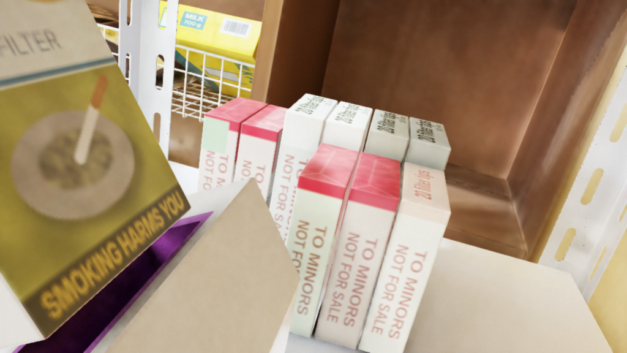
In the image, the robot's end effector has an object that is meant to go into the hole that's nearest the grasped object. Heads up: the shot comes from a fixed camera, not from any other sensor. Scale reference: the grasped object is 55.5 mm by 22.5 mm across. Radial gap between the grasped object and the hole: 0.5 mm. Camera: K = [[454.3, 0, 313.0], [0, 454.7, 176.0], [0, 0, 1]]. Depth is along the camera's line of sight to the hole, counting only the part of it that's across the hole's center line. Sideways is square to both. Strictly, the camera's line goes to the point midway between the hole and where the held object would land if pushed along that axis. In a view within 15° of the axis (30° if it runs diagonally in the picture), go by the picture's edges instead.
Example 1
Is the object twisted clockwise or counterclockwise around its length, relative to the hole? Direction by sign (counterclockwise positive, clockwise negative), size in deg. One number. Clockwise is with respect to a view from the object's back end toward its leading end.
1
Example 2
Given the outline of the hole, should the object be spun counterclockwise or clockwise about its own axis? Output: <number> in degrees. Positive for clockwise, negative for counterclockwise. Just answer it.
1
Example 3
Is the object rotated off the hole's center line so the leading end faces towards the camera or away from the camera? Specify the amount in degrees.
4 degrees towards
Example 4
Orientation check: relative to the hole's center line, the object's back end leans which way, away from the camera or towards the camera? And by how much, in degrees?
4 degrees away
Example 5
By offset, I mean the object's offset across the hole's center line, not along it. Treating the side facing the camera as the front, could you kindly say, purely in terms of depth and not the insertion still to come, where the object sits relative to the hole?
In front of it
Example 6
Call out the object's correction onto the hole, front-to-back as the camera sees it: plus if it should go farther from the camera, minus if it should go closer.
+5 mm
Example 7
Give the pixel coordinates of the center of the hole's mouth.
[114, 285]
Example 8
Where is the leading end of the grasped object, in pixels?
[101, 269]
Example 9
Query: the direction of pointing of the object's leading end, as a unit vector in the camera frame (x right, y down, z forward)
[0.38, 0.89, 0.26]
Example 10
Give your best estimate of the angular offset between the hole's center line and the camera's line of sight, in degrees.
70
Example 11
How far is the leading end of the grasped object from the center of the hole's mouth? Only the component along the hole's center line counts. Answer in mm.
7 mm
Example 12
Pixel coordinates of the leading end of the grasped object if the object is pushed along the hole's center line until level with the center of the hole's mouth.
[116, 292]
